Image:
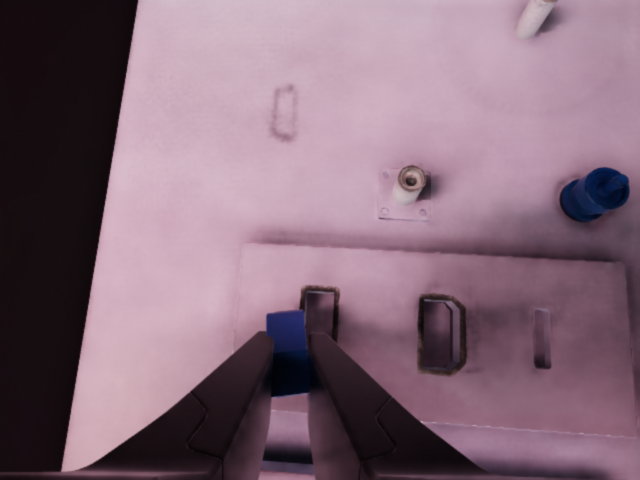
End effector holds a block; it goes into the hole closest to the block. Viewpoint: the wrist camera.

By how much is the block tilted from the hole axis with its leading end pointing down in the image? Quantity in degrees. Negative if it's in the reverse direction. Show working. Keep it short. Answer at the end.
Leading end at (289, 343)
20 mm back along its center line: (288, 364)
If it were straight, that would be at (280, 345)
The difference has a component of 19.2 px down in the image
At about 4.4 px/mm, that's 19.2 / 4.4 = 4.4 mm
Its tail end leans asin(4.4 / 20) = 13° that way, so its leading end points up in the image
Final answer: -13
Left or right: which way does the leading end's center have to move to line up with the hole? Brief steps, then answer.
Leading end at (289, 343), hole at (318, 325)
Gap along the axis ≈ 8.3 mm
Pushed straight in, it lands at (291, 342)
Its miss has a component of 26.0 px left
Scale that way ≈ 3.34 px/mm
Offset = 26.0 / 3.34 = 7.8 mm
Final answer: right
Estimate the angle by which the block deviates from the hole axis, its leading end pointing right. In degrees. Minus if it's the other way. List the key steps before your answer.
Leading end at (289, 343)
20 mm back along its center line: (288, 364)
If it were straight, that would be at (280, 345)
The difference has a component of 8.7 px right
At about 4.25 px/mm, that's 8.7 / 4.25 = 2.0 mm
Its tail end leans asin(2.0 / 20) = 6° that way, so its leading end points left
Final answer: -6
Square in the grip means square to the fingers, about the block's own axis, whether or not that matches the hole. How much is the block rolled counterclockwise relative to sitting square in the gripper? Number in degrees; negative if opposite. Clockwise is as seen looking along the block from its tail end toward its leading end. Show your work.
Across its leading end, its midline runs from (277, 344) to (300, 341)
Square in the fingers, that would run from (277, 342) to (300, 343)
So it's rolled about 8° counterclockwise
Final answer: +8
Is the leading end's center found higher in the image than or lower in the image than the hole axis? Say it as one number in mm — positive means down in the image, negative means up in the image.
+4.8
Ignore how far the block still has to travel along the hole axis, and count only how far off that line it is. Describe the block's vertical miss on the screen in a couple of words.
Too far down
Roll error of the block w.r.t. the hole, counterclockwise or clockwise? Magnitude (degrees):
counterclockwise, 9°
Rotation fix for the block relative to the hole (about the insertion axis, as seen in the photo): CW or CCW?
CW
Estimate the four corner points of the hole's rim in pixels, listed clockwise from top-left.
(305, 290), (334, 291), (330, 362), (300, 360)
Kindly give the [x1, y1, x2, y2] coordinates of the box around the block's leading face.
[274, 309, 303, 376]
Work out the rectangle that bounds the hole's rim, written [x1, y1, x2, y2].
[300, 290, 334, 362]
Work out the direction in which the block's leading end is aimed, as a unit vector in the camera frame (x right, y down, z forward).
[-0.07, -0.02, 1.00]
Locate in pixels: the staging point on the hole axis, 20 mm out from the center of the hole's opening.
(314, 324)
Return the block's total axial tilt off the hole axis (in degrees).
14°
